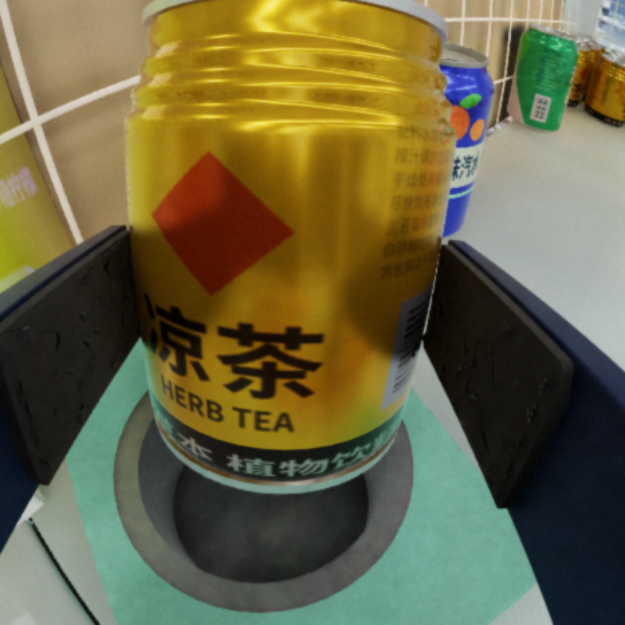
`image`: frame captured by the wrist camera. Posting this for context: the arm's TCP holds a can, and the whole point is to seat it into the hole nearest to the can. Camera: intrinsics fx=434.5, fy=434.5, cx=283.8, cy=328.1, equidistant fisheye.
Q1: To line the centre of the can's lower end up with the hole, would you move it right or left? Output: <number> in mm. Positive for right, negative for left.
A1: -7.5
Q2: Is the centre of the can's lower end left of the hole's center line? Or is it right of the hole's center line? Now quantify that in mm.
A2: Right, 7.5 mm
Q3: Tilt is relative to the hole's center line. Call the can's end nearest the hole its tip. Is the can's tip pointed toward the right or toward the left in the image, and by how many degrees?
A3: Toward the left, 8°
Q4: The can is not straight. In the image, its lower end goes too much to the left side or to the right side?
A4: left
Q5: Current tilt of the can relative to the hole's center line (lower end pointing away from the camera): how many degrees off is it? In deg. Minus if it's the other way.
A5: -19
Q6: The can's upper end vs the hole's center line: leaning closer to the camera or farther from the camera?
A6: Farther
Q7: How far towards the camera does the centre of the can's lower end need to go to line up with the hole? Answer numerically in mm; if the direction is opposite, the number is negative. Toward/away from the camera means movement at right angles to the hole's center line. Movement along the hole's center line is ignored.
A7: +10.5
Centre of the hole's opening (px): (259, 457)
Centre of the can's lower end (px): (277, 398)
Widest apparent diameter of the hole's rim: 249 px
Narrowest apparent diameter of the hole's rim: 225 px
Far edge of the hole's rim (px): (245, 357)
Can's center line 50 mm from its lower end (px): (286, 209)
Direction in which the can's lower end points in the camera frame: [-0.04, 0.87, 0.49]
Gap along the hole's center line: 12.3 mm
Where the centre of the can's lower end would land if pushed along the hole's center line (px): (280, 420)
